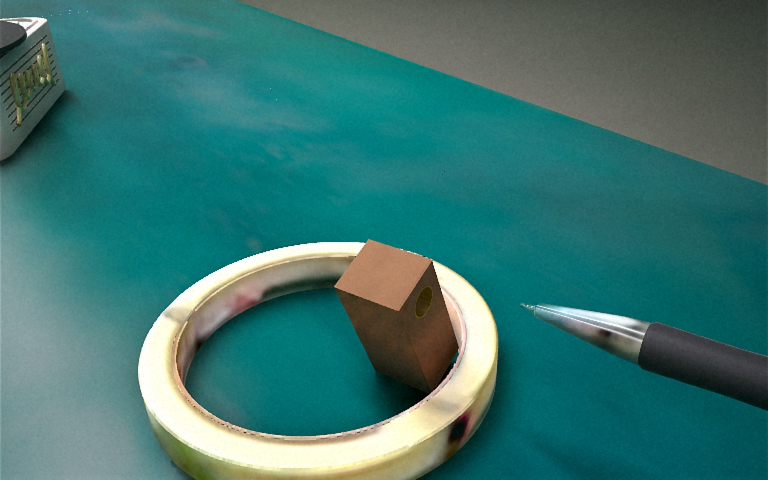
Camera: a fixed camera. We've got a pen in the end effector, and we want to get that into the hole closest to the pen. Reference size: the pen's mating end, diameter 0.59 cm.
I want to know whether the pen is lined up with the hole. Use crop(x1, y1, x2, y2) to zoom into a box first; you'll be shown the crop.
crop(400, 150, 690, 440)
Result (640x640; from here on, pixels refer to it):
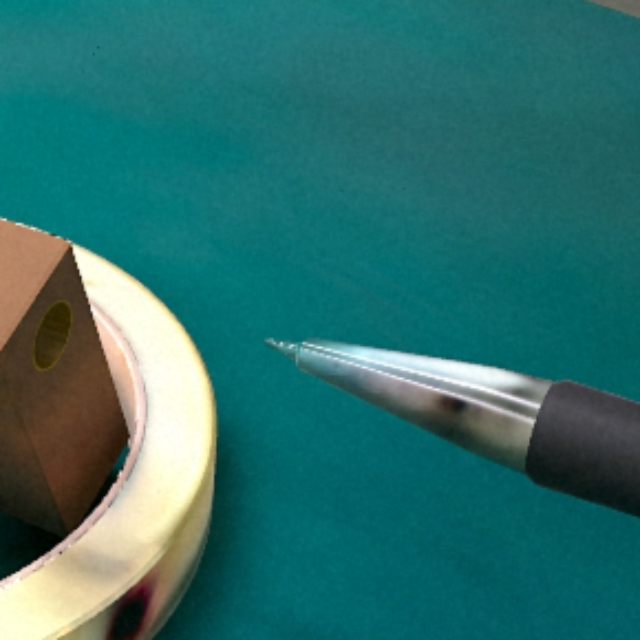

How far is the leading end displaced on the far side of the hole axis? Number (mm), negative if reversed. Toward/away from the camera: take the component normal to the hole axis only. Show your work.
Leading end at (265, 340), hole at (52, 335)
Gap along the axis ≈ 24.3 mm
Pushed straight in, it lands at (49, 269)
Its miss has a component of 24.5 px to the near side
Scale that way ≈ 4.18 px/mm
Offset = 24.5 / 4.18 = 5.9 mm
=> -5.9

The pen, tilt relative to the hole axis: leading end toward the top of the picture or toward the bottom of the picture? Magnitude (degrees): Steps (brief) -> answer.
Leading end at (265, 340)
20 mm back along its center line: (472, 406)
If it were straight, that would be at (471, 409)
The difference has a component of 2.7 px toward the top of the picture
At about 11.21 px/mm, that's 2.7 / 11.21 = 0.2 mm
Its back end leans asin(0.2 / 20) = 1° that way, so its leading end points toward the bottom of the picture
=> 1 degree down

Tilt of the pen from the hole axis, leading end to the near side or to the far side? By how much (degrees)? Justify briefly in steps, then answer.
Leading end at (265, 340)
20 mm back along its center line: (472, 406)
If it were straight, that would be at (471, 409)
The difference has a component of 0.5 px to the near side
At about 2.22 px/mm, that's 0.5 / 2.22 = 0.2 mm
Its back end leans asin(0.2 / 20) = 1° that way, so its leading end points to the far side
=> 1 degree to the far side
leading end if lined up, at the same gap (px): (261, 410)
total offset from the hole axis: 8.8 mm
